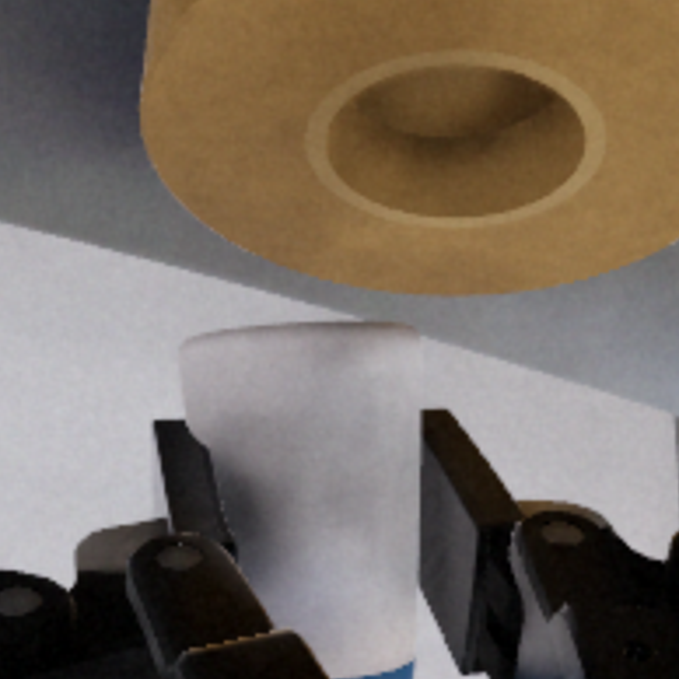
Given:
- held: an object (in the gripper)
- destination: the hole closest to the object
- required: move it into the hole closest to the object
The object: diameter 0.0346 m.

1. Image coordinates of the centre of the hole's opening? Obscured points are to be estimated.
[456, 148]

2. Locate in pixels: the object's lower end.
[298, 332]

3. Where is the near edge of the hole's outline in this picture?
[462, 64]

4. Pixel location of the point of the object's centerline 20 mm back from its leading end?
[306, 475]

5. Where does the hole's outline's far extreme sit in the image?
[449, 218]

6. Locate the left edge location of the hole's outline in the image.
[325, 147]

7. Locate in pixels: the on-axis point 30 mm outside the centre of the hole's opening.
[464, 351]

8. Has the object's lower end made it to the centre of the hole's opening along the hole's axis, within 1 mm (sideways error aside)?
No

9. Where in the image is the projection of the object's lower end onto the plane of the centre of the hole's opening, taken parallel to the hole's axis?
[302, 212]

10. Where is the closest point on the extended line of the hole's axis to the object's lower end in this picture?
[462, 276]

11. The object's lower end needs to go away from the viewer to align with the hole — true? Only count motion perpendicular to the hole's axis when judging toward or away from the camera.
No

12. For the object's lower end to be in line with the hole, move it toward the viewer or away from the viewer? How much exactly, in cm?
Toward, 1.7 cm

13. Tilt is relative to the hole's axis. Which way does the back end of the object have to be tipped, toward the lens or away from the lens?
Toward the lens

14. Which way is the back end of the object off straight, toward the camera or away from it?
Away from the camera, by 22°.

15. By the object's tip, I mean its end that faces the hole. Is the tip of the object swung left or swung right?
It's swung left.
